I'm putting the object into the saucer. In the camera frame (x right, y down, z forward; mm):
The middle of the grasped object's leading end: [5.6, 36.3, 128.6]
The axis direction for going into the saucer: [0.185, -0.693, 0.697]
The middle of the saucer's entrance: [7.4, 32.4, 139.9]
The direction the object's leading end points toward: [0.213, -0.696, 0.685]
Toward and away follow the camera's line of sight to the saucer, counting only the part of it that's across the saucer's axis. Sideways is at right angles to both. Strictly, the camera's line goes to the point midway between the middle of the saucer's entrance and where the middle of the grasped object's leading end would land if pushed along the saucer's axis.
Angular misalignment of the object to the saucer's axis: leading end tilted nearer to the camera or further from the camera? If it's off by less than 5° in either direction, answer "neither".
neither
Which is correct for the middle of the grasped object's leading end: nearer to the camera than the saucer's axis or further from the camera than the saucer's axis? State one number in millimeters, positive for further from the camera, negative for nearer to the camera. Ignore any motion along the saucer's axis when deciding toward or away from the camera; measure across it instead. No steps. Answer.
-5.2
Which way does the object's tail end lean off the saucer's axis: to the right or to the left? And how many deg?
Left, 2°
